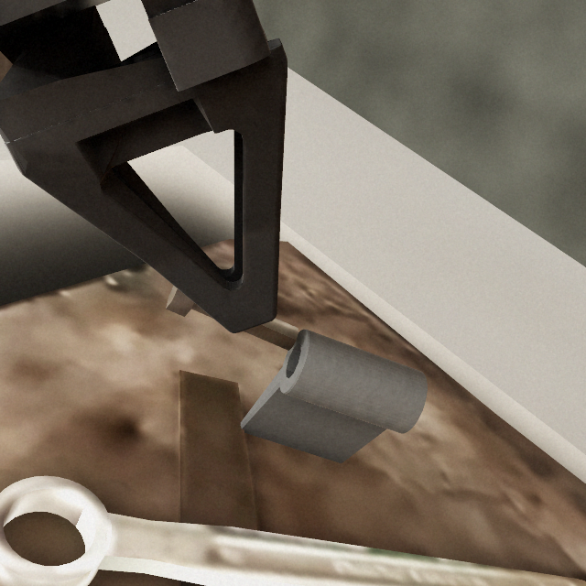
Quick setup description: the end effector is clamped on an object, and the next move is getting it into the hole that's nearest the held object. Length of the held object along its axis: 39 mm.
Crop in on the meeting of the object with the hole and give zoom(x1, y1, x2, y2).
zoom(240, 270, 350, 380)
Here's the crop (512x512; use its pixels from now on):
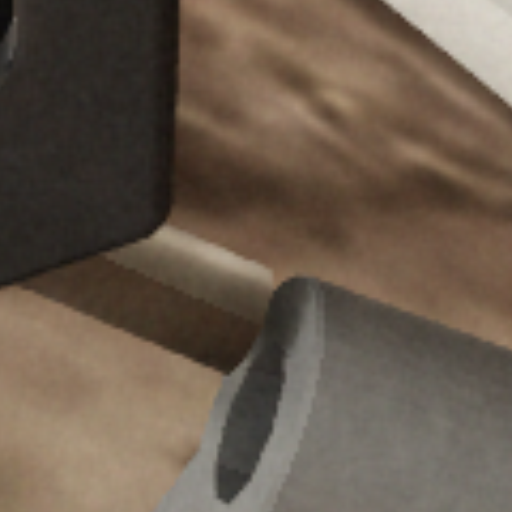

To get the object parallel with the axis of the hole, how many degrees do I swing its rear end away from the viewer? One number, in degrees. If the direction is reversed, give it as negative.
2.2

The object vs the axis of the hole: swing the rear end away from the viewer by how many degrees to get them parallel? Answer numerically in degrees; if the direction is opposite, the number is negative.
2.2

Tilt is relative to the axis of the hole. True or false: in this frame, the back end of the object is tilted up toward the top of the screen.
True

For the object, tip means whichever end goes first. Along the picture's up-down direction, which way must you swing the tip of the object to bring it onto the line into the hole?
Upward

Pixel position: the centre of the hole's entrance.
[249, 422]

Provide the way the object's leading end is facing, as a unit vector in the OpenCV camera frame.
[0.88, 0.40, 0.27]

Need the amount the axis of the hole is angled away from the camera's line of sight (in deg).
74.3

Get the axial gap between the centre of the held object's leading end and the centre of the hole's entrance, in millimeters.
2.8

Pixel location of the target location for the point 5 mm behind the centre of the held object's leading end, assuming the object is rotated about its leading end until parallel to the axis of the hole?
[175, 296]

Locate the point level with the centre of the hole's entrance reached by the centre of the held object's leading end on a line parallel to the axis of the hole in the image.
[283, 335]
